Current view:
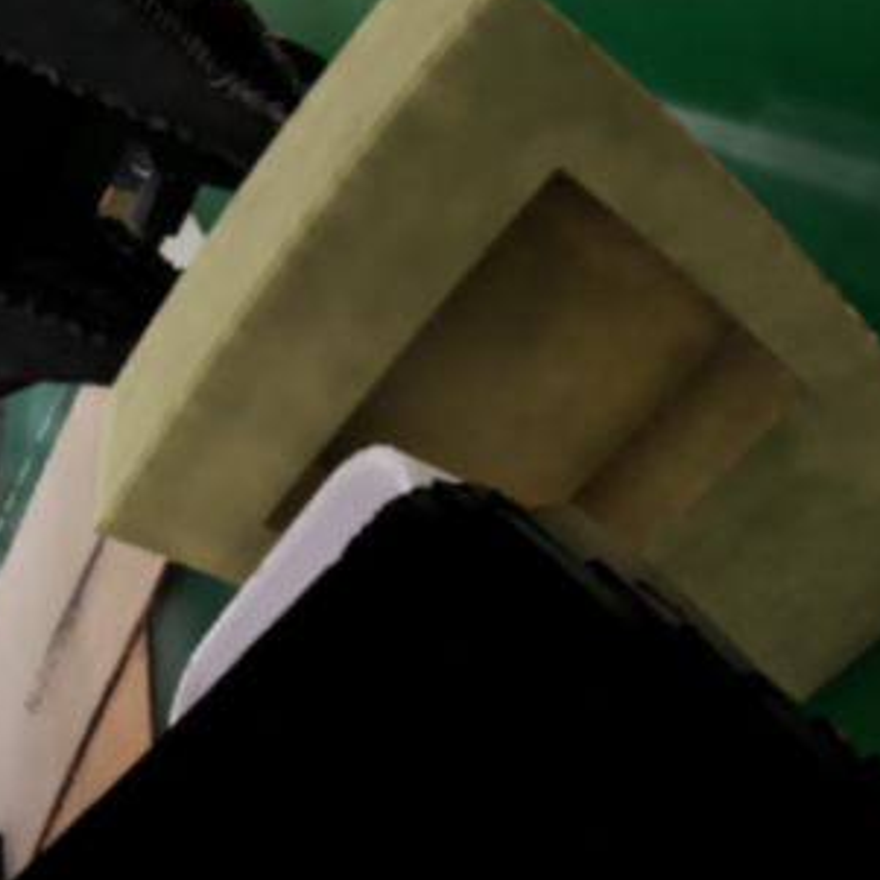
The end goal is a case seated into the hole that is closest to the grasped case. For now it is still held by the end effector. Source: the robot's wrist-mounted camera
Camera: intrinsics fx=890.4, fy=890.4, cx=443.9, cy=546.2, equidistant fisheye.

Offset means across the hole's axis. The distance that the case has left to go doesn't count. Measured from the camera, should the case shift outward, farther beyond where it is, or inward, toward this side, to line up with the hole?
Inward

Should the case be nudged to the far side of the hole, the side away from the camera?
No

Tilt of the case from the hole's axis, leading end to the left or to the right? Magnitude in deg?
0.4 deg left

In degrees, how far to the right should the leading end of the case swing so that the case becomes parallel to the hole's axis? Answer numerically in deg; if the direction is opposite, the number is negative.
0.4

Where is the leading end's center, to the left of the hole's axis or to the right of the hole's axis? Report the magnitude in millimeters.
21 mm left

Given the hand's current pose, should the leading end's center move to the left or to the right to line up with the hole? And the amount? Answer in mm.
21 mm right

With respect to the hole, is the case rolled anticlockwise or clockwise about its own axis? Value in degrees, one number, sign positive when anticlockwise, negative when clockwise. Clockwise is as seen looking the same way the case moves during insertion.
0.4

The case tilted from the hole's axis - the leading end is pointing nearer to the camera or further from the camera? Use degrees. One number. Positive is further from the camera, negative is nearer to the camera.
0.4

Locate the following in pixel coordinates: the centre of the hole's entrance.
(554,450)

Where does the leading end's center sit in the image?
(416,622)

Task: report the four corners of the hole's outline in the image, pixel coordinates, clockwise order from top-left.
(558,165), (810,388), (548,637), (260,526)

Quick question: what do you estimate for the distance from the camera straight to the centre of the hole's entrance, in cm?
9.5 cm

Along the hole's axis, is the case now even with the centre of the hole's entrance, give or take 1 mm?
no

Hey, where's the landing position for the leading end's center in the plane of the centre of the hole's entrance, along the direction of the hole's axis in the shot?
(409,597)
